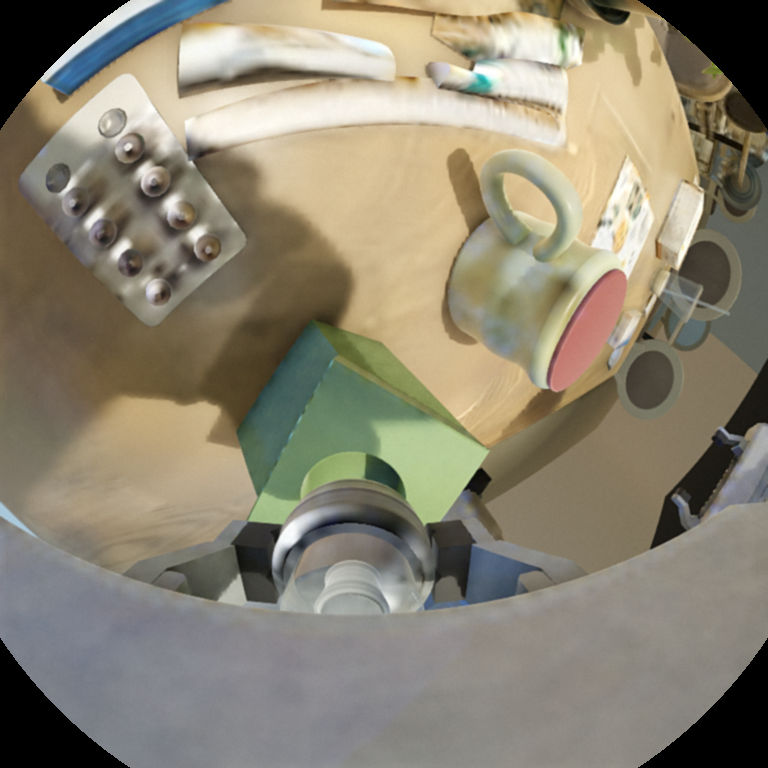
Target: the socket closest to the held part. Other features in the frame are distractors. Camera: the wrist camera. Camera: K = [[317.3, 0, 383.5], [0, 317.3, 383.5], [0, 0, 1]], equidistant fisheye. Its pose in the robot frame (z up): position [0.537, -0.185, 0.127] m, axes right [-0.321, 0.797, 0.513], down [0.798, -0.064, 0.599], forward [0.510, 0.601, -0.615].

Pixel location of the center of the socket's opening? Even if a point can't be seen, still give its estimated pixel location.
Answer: (353, 500)
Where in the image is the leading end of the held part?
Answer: (354, 539)
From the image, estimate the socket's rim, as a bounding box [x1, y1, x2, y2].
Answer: [300, 451, 405, 542]
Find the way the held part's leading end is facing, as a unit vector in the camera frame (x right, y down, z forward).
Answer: [-0.07, -0.01, 1.00]
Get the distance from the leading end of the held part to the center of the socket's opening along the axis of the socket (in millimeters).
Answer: 32.6
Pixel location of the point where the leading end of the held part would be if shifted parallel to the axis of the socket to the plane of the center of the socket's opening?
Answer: (355, 490)
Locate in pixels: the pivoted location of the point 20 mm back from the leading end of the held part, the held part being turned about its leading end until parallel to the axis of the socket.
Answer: (353, 584)
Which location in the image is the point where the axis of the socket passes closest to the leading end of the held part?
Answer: (351, 550)
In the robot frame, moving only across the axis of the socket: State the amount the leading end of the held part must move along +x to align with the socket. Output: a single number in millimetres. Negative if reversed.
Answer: 4.3
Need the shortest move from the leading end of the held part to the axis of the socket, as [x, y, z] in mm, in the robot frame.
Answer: [4.3, -0.9, 1.7]
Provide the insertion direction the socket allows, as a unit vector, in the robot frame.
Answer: [0.42, 0.55, -0.73]
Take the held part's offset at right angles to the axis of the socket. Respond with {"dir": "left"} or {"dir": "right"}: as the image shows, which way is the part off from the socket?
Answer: {"dir": "right"}
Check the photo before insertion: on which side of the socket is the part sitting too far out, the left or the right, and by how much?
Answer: The right, 0.9 mm
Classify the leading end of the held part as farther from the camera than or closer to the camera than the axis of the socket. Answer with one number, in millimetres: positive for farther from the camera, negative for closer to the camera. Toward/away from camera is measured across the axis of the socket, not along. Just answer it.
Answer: -4.6
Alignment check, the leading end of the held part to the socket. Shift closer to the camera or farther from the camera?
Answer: farther
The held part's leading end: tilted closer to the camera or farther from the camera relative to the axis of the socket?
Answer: farther
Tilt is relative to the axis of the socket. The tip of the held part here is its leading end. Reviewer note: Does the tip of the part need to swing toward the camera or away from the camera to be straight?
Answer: The tip needs to swing 7° toward the camera.
